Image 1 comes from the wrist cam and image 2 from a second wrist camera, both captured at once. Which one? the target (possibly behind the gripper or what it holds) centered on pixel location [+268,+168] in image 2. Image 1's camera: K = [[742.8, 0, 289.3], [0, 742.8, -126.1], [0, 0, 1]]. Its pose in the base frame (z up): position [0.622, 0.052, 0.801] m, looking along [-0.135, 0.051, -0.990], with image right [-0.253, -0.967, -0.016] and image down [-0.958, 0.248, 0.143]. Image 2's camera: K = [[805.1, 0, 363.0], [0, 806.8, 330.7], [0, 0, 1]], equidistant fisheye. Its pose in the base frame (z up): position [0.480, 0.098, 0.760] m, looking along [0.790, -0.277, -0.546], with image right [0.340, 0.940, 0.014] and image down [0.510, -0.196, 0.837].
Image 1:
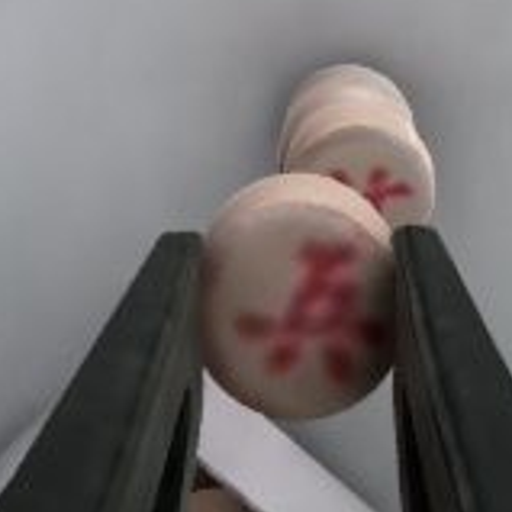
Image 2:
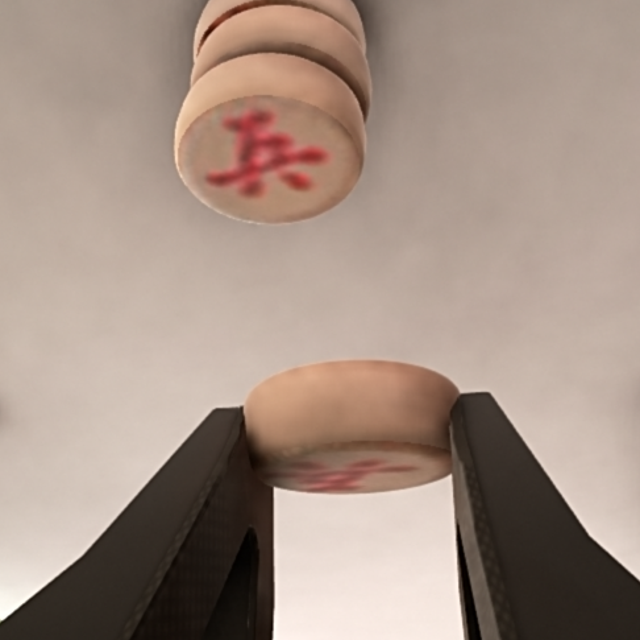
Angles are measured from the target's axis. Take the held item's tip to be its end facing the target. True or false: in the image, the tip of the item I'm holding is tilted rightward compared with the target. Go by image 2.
False
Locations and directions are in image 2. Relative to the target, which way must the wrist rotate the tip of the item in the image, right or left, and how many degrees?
Right, 2.3 degrees
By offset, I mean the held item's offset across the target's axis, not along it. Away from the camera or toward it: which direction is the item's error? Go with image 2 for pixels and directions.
Away from the camera.
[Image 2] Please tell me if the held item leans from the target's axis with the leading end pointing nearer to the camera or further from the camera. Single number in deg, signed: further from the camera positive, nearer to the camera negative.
-9.6
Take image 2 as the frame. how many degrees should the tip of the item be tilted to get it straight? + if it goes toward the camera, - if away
-9.6°
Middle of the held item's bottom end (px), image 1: (298, 270)
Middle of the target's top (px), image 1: (360, 197)
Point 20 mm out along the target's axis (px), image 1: (370, 276)
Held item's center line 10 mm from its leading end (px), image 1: (297, 314)
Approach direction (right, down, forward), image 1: [0.02, -0.14, 0.99]
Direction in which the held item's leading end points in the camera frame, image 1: [0.03, 0.03, 1.00]
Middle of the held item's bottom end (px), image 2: (352, 393)
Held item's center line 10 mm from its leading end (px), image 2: (355, 474)
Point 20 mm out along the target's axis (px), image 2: (258, 286)
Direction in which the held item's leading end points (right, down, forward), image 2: [-0.04, -0.92, 0.40]
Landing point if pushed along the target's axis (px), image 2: (351, 204)
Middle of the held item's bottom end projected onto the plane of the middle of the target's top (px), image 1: (299, 149)
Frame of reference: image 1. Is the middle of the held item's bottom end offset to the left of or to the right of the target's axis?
Left
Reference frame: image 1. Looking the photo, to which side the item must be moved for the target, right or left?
Right
